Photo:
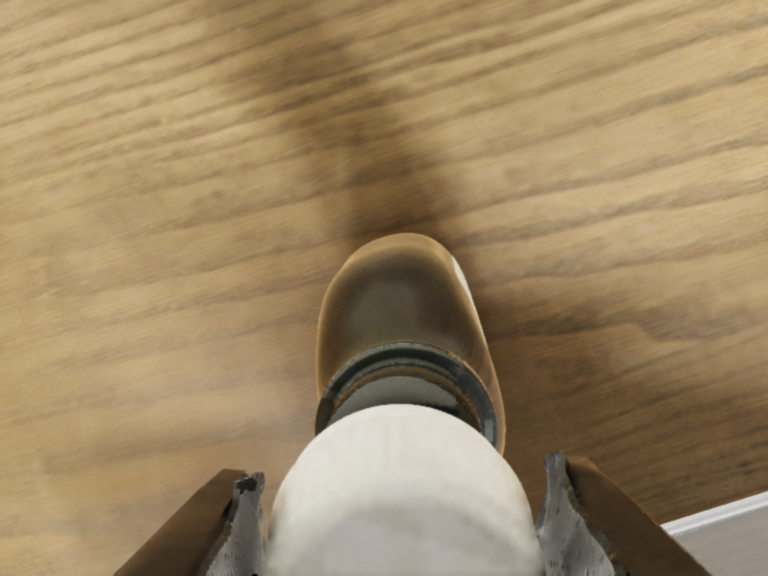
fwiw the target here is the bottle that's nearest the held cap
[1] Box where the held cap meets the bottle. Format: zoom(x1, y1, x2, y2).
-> zoom(240, 246, 570, 576)
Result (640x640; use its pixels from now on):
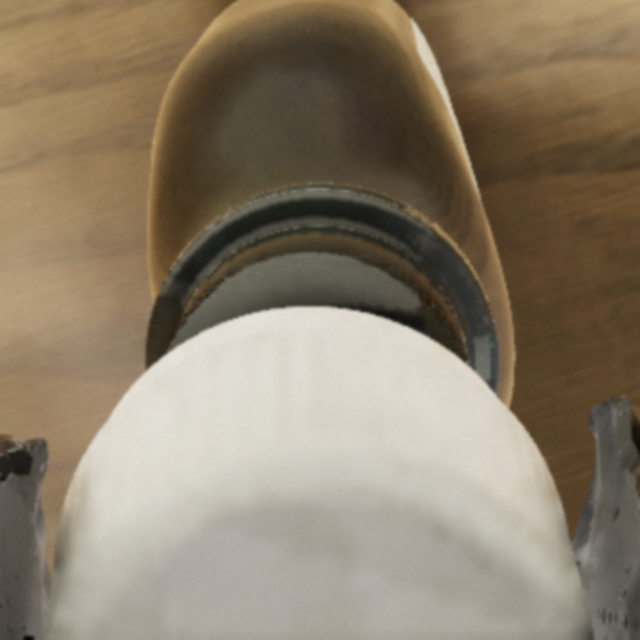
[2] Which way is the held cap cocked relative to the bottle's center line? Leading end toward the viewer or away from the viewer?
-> Toward
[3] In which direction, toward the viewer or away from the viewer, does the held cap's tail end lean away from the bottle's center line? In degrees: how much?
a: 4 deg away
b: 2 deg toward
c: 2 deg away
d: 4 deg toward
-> a
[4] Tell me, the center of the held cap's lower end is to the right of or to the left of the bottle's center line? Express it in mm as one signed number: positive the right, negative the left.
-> 0.6
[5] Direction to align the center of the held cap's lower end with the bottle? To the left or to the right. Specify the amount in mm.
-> Left, 0.6 mm
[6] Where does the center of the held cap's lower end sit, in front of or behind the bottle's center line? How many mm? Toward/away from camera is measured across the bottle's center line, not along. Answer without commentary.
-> Behind, 0.4 mm
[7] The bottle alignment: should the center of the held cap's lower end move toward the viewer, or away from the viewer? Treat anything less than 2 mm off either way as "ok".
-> ok
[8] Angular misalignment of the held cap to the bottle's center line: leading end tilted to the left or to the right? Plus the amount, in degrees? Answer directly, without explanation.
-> Left, 5 deg
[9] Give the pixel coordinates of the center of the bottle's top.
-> [312, 425]
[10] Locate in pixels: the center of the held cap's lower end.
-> [309, 517]
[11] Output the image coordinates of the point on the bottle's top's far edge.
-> [292, 580]
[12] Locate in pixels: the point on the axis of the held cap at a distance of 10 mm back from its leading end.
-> [314, 599]
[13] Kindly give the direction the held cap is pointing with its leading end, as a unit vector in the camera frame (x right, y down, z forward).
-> [-0.01, -0.21, 0.98]
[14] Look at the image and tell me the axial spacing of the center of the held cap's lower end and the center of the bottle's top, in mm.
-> 15.6 mm
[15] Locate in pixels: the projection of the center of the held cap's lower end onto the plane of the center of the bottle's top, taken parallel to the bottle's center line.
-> [319, 432]
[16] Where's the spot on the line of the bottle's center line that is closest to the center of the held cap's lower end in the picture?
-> [300, 509]
